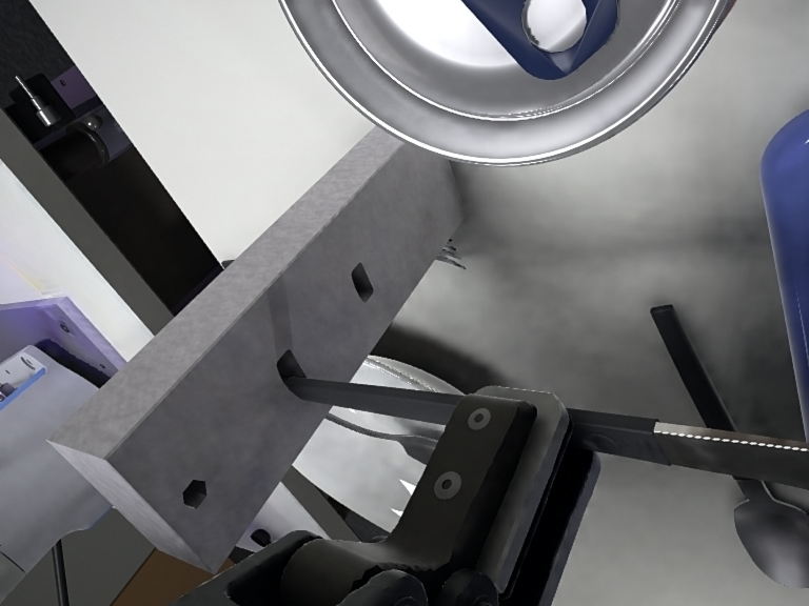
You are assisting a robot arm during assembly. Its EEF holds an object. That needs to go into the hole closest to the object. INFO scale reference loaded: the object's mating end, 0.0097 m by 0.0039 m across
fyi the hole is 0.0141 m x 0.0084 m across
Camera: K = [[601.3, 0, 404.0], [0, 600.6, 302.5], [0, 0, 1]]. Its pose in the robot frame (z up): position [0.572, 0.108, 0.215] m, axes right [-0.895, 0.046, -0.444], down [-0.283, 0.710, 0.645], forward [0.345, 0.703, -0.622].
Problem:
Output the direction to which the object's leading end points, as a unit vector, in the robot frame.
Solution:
[0.89, 0.44, -0.09]
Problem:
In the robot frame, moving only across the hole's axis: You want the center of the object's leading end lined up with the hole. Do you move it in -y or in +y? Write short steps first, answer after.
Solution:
Move down in the image ≈ -4.5 mm, along [-0.19, 0.58, 0.79]
Move away from the camera ≈ -0.1 mm, along [-0.25, 0.75, -0.61]
y: -4.5 × 0.58 + -0.1 × 0.75 = -2.7 mm
=> -y
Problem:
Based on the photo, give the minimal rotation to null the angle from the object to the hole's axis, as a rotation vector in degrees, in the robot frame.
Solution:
[2, -5, -8]
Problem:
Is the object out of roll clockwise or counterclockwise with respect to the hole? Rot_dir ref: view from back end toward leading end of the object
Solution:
counterclockwise
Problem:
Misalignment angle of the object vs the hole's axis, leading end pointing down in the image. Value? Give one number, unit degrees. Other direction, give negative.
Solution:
1
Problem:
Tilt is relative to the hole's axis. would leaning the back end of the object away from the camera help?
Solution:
yes
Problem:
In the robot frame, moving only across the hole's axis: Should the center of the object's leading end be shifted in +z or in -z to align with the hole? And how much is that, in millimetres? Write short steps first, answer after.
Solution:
Move down in the image ≈ -4.5 mm, along [-0.19, 0.58, 0.79]
Move away from the camera ≈ -0.1 mm, along [-0.25, 0.75, -0.61]
z: -4.5 × 0.79 + -0.1 × -0.61 = -3.5 mm
=> 3.5 mm -z
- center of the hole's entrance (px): (291, 372)
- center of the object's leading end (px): (294, 388)
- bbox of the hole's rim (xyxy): [276, 350, 306, 393]
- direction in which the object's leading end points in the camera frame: [-0.74, 0.00, 0.68]
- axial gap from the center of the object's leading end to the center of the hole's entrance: 2.3 mm
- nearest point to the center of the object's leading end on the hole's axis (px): (296, 373)
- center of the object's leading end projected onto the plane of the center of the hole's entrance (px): (288, 387)
